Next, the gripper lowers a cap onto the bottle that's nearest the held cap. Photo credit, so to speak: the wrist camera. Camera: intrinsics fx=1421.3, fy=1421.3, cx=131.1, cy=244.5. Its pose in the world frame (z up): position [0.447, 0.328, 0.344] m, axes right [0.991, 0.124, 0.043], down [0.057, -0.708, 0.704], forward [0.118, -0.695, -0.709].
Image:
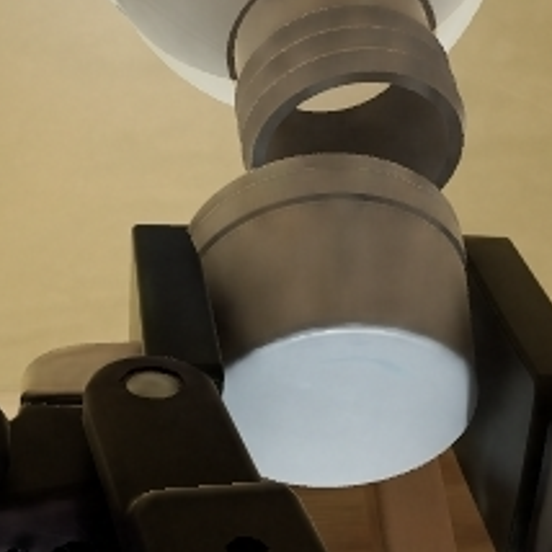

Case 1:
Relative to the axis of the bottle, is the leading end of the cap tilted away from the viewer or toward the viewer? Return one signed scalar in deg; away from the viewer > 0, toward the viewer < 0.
-1

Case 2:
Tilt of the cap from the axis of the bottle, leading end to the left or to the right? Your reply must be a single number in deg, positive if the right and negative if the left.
+3

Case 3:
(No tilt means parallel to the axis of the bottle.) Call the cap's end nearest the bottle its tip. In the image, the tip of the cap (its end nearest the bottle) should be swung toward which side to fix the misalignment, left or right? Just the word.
left

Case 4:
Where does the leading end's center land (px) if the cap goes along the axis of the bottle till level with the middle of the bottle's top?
(309, 204)

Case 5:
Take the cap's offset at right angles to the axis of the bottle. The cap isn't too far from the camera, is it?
Yes, it is.

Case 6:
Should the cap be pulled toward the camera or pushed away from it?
pulled

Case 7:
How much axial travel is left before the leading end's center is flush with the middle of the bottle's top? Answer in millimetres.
8.5 mm

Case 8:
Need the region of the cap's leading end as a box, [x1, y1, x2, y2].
[180, 151, 460, 341]

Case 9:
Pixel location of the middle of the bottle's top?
(357, 155)

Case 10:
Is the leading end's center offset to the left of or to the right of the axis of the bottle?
left

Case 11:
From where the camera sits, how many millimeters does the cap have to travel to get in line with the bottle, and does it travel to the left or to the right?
6.7 mm, to the right

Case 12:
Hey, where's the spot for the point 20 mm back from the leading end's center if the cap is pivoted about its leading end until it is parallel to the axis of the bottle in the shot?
(344, 385)

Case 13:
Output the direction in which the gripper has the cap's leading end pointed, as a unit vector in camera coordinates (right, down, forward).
[-0.01, -0.73, 0.68]

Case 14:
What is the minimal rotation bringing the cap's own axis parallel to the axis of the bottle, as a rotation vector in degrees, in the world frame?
[-2, 2, 0]

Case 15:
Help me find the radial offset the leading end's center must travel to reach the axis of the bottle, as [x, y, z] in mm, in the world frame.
[3.9, 8.2, 0.0]

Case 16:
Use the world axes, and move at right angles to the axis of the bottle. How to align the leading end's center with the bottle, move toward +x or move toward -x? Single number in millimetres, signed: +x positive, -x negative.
+3.9
